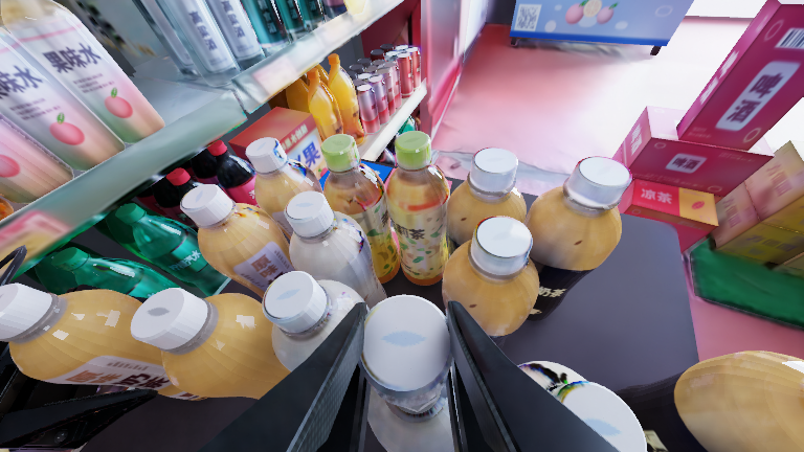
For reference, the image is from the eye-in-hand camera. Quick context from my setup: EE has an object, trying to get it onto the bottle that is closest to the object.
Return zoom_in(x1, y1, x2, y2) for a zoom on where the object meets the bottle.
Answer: zoom_in(310, 260, 500, 450)
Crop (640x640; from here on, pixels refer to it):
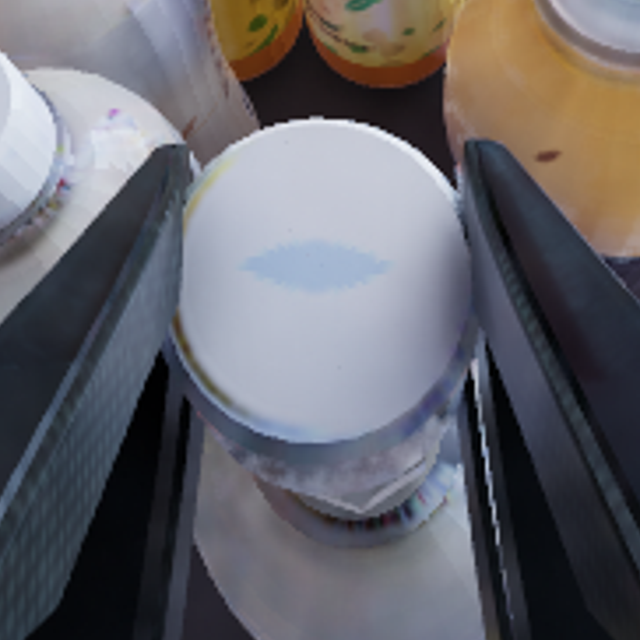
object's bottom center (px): (327, 323)
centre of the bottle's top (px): (346, 388)
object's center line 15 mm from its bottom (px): (317, 277)
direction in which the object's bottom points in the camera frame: [0.07, 0.65, 0.76]

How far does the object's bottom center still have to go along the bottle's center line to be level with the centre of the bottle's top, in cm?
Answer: Unclear from nearly end-on: roughly 1.80 to 3.30 cm. A side view would settle it.
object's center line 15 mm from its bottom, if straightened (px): (317, 286)
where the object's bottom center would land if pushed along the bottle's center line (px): (341, 376)
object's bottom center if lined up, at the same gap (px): (332, 338)

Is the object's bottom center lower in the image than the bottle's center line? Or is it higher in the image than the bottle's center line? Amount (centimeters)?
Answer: higher, 0.15 cm

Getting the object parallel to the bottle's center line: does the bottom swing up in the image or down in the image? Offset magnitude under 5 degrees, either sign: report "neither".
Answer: neither

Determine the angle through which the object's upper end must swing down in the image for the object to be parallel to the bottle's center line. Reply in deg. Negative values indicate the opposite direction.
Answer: 3

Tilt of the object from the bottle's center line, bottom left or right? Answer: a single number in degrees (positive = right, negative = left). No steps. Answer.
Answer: 0

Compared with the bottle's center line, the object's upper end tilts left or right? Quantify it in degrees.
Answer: 0 degrees
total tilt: 3 degrees
